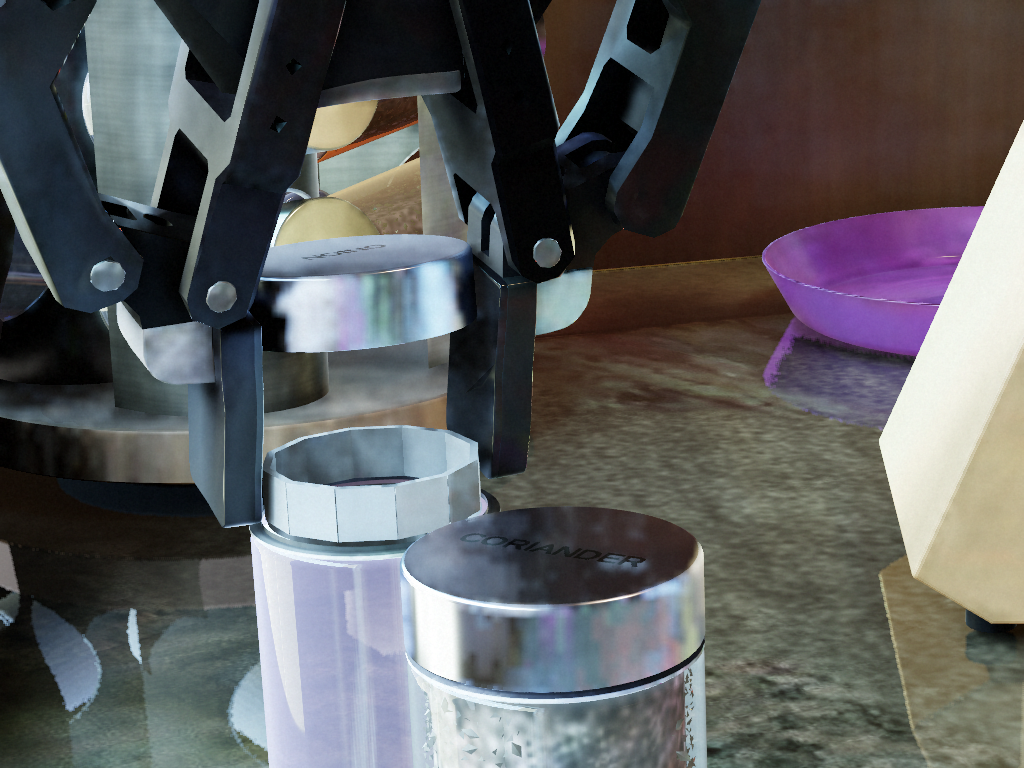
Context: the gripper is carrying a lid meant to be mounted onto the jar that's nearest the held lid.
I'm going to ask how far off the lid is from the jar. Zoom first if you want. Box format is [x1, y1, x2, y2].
[140, 160, 540, 560]
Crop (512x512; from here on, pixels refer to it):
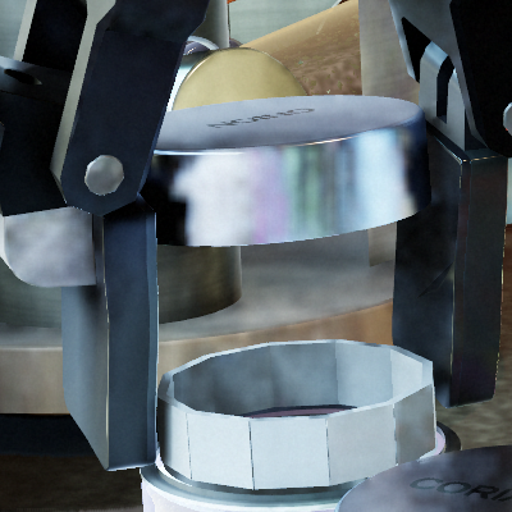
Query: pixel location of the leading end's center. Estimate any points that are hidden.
(271, 212)
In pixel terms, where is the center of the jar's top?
(296, 378)
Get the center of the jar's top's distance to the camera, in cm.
37.1 cm
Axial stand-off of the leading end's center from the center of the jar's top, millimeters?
20.7 mm
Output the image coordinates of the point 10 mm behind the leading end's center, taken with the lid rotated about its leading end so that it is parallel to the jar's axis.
(266, 139)
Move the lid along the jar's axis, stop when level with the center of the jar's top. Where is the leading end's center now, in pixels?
(280, 360)
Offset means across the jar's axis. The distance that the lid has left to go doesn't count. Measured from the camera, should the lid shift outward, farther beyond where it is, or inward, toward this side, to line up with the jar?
Inward
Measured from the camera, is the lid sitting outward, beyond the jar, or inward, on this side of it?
Outward
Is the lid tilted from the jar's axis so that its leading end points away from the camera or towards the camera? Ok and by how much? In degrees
towards, 3 degrees
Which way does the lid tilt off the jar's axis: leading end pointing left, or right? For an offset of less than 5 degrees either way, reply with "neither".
neither
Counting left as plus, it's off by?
1.9 mm
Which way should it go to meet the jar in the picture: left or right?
Right
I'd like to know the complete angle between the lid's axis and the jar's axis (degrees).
3 degrees
